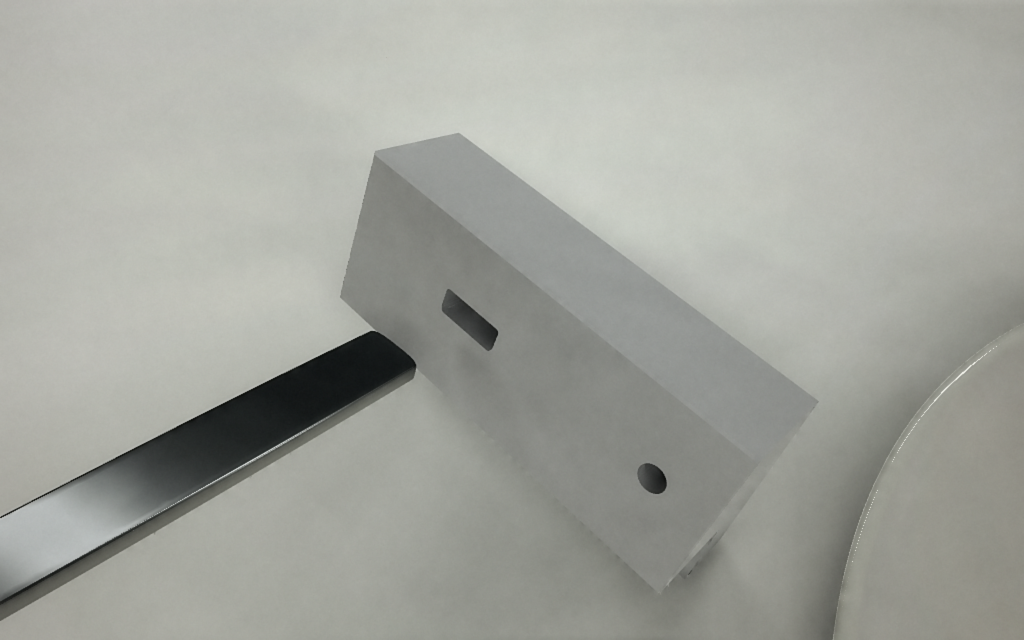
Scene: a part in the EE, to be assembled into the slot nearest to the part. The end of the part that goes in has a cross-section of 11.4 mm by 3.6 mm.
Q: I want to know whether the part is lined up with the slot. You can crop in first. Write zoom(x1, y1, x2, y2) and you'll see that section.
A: zoom(200, 110, 600, 510)
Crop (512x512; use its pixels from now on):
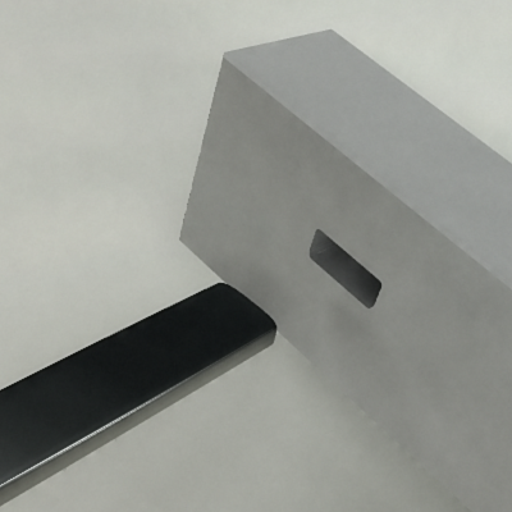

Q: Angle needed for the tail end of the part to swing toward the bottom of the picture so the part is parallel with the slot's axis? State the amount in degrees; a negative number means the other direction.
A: -4

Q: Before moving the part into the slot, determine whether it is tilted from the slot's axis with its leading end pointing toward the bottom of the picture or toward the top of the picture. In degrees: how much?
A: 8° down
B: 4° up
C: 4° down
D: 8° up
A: B

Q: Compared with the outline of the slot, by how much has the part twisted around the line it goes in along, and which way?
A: Anticlockwise, 3°.

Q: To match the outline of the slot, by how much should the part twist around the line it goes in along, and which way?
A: Clockwise, 3°.

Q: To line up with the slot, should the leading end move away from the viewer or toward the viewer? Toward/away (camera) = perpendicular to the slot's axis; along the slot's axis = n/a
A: Toward
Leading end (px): (250, 310)
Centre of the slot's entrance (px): (344, 269)
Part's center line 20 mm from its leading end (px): (129, 377)
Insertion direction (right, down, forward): [0.63, -0.31, 0.71]
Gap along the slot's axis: 0.016 m
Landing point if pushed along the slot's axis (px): (332, 272)
